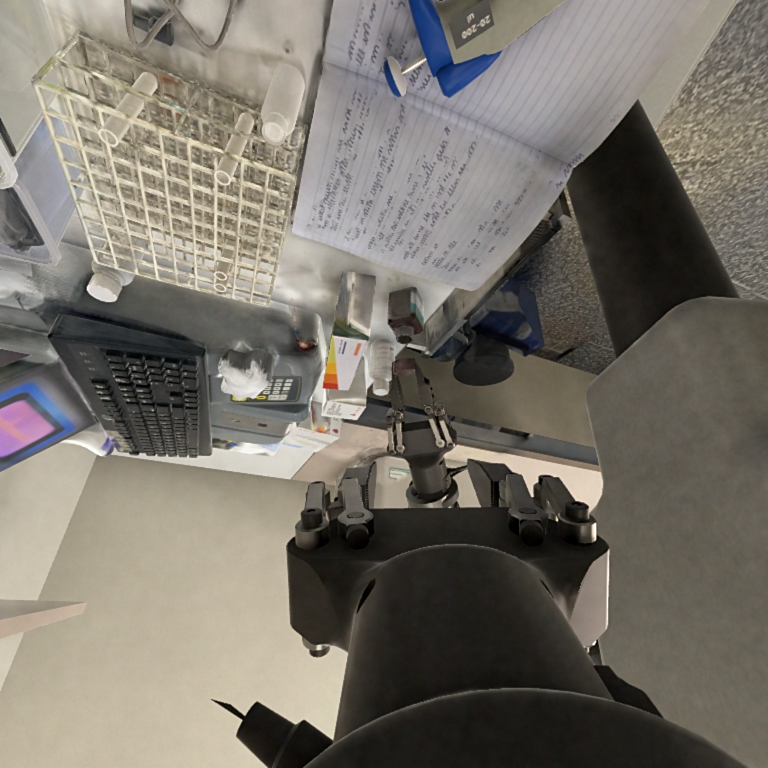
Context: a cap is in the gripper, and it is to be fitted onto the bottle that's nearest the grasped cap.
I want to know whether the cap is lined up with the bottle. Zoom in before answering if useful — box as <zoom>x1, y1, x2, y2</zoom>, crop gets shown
<zoom>350, 300, 450, 400</zoom>
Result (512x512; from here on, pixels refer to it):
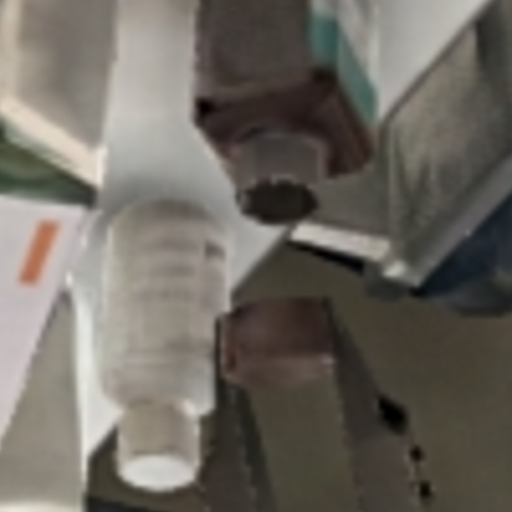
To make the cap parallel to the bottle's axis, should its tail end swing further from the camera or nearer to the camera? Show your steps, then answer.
If it were straight, the cap would be seen about 58° from end-on
It's seen about 72° from end-on
Its tail end leans 72 - 58 = 14° further from the camera, so its leading end points nearer to the camera
=> Nearer
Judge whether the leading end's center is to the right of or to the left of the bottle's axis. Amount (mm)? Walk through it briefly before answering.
Leading end at (276, 314), bottle at (280, 202)
Gap along the axis ≈ 28.4 mm
Pushed straight on, it lands at (278, 216)
Its miss has a component of 2.2 px to the left
Scale that way ≈ 4.05 px/mm
Offset = 2.2 / 4.05 = 0.5 mm
=> 0.5 mm left
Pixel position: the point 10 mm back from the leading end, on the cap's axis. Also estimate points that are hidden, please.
(279, 353)
